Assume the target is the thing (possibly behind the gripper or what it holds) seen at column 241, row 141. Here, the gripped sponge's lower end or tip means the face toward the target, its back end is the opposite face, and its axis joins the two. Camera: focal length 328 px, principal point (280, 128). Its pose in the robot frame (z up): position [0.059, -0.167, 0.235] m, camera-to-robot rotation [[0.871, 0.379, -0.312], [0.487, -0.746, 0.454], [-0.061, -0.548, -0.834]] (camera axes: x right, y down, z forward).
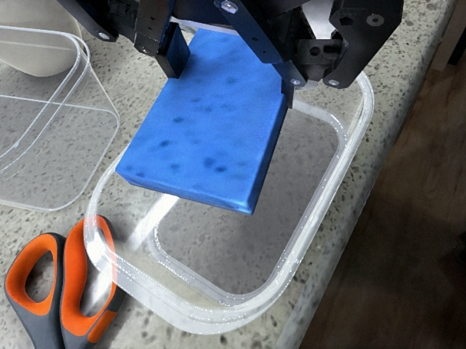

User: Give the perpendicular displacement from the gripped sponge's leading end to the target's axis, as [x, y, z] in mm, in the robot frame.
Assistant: [12.6, -5.2, 0.0]
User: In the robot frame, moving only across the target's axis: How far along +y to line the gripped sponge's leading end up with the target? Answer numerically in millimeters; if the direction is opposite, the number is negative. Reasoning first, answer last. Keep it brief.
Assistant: Move right ≈ 4.4 mm, along [0.66, 0.75, 0.00]
Move farther from the camera ≈ -12.9 mm, along [-0.75, 0.66, 0.00]
y: 4.4 × 0.75 + -12.9 × 0.66 = -5.2 mm
Answer: -5.2
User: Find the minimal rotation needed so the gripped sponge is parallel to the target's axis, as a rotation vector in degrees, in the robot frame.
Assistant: [-1, 0, 0]
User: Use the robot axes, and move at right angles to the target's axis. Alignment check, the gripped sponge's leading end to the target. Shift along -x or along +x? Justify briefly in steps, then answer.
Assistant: Move right ≈ 4.4 mm, along [0.66, 0.75, 0.00]
Move farther from the camera ≈ -12.9 mm, along [-0.75, 0.66, 0.00]
x: 4.4 × 0.66 + -12.9 × -0.75 = 12.6 mm
Answer: +x
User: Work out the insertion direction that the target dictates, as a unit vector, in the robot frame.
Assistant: [0.00, 0.00, -1.00]
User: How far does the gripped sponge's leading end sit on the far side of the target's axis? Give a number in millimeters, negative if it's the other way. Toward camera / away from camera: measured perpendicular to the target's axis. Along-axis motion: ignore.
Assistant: 12.9
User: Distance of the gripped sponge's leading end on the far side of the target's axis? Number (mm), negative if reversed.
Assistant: 12.9
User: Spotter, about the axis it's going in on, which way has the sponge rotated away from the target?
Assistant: Counterclockwise
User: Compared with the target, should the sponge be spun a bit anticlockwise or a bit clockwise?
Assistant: clockwise
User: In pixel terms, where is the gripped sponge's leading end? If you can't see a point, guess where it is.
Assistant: (225, 117)
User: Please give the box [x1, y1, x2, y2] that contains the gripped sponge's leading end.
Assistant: [129, 46, 303, 217]
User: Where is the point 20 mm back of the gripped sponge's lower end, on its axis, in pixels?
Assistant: (218, 97)
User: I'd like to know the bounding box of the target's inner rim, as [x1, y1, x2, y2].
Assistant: [98, 41, 364, 307]
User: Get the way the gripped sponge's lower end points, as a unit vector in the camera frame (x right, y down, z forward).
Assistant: [0.06, 0.54, 0.84]
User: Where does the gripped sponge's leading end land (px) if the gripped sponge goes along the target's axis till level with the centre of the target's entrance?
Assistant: (229, 127)
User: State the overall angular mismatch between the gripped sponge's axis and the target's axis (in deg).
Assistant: 1°
